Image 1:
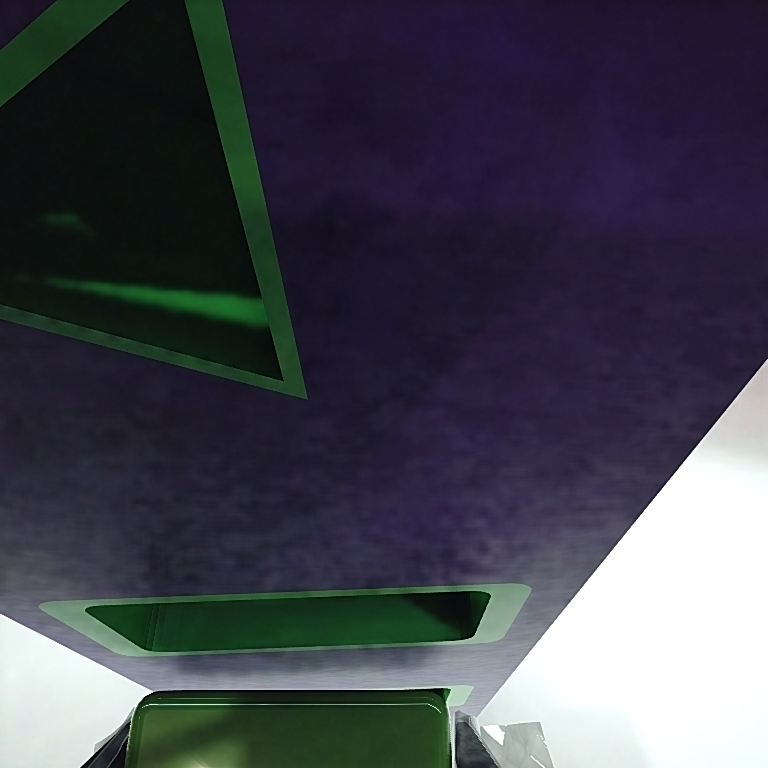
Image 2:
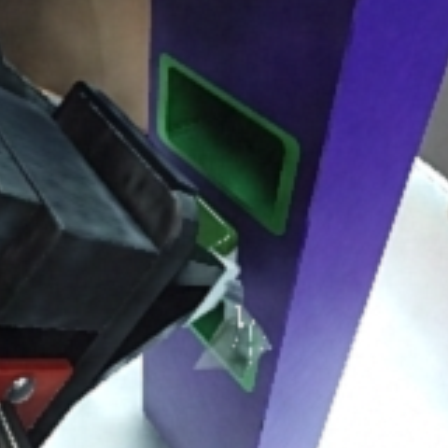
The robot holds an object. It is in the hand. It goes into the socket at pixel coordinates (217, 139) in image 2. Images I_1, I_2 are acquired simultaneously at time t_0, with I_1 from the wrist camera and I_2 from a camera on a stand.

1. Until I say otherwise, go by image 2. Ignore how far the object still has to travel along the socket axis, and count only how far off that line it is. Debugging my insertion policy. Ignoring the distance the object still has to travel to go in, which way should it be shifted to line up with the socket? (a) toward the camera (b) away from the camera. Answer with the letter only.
a
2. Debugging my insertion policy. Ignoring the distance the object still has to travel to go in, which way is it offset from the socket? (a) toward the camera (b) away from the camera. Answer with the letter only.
b
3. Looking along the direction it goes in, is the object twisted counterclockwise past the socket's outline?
No.
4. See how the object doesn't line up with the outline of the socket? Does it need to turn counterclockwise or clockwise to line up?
counterclockwise
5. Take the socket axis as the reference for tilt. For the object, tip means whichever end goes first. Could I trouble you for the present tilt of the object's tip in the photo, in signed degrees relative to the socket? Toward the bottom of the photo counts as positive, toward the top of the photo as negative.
-5°
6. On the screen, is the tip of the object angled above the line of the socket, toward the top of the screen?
Yes
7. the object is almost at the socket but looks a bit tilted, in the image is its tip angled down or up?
its tip is angled up.
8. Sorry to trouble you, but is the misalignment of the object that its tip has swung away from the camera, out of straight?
No
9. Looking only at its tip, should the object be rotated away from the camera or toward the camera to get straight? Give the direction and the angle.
Away from the camera, 8°
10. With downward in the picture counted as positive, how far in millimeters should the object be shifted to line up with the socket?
-15 mm
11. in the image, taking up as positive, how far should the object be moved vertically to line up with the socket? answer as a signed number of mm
+15 mm
